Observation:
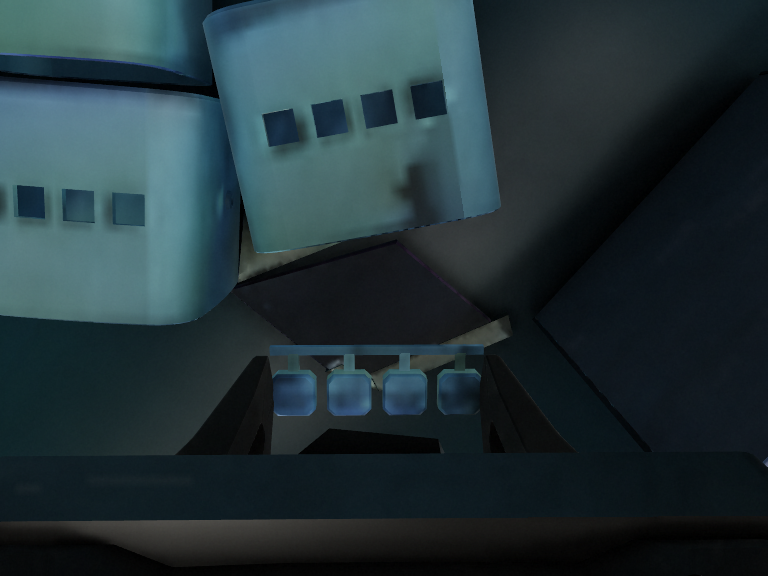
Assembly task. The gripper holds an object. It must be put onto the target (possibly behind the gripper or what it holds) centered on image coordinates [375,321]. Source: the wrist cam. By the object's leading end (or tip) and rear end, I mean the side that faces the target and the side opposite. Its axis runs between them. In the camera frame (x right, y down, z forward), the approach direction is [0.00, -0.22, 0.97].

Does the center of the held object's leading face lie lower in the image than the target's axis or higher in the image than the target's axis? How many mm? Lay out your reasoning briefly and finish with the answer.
Leading end at (376, 377), target at (375, 321)
Gap along the axis ≈ 98.7 mm
Pushed straight on, it lands at (378, 287)
Its miss has a component of 34.0 px toward the top of the picture
Scale that way ≈ 2.45 px/mm
Offset = 34.0 / 2.45 = 13.9 mm
Answer: Higher, 13.9 mm
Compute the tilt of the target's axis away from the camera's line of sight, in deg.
16 deg
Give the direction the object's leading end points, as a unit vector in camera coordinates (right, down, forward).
[-0.02, -0.19, 0.98]
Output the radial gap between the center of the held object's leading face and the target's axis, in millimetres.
14.0 mm
